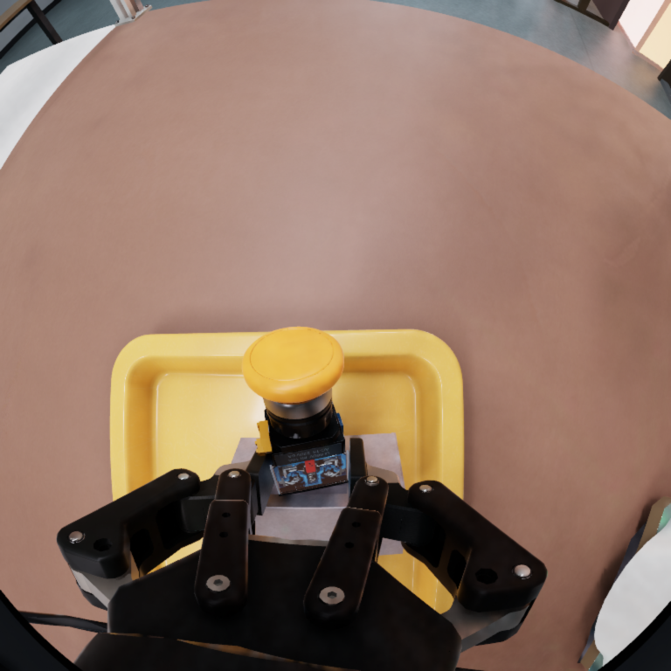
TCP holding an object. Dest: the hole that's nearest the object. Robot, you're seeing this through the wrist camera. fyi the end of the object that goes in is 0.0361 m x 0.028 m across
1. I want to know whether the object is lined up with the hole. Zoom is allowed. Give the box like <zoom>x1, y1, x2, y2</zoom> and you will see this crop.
<zoom>140, 320, 430, 610</zoom>
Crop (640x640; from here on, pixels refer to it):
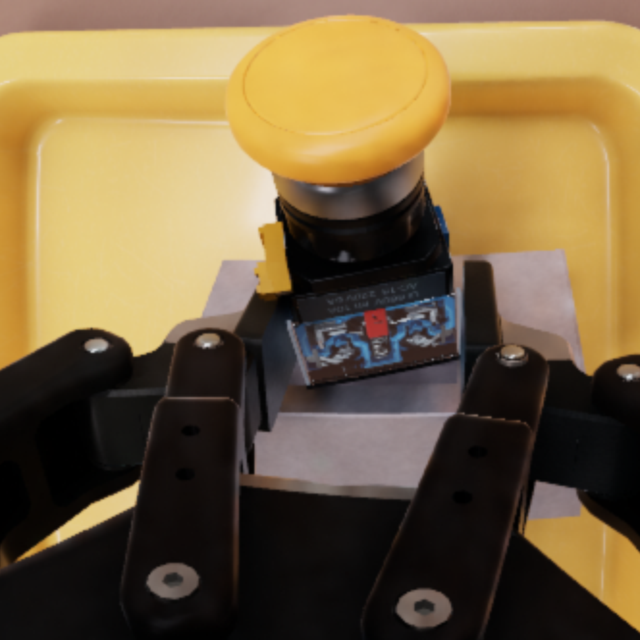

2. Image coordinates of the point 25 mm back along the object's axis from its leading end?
[364, 263]

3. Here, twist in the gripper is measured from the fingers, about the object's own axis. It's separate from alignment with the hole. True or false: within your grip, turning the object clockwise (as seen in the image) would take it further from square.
False

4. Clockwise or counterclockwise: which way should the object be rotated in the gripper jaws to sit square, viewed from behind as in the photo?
Clockwise

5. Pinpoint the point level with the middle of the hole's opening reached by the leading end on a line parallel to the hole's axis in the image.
[376, 337]

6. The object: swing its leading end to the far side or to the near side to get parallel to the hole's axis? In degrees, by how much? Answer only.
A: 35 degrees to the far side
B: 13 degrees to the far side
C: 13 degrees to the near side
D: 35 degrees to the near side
C

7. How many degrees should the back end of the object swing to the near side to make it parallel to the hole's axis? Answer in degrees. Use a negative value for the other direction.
-13

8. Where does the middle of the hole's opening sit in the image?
[376, 338]

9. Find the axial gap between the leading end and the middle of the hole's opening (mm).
3.6

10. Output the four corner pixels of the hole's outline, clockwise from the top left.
[307, 296], [457, 293], [457, 383], [286, 384]

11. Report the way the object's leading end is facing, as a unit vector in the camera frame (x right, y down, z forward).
[0.04, 0.82, 0.58]

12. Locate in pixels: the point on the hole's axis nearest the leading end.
[374, 327]

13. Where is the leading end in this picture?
[374, 326]

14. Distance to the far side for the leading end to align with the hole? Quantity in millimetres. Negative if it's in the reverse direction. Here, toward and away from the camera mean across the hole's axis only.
-0.3

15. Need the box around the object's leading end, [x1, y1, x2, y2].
[293, 267, 463, 390]

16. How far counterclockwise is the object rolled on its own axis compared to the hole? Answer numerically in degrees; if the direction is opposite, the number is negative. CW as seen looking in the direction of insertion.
14

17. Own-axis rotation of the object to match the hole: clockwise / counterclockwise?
clockwise
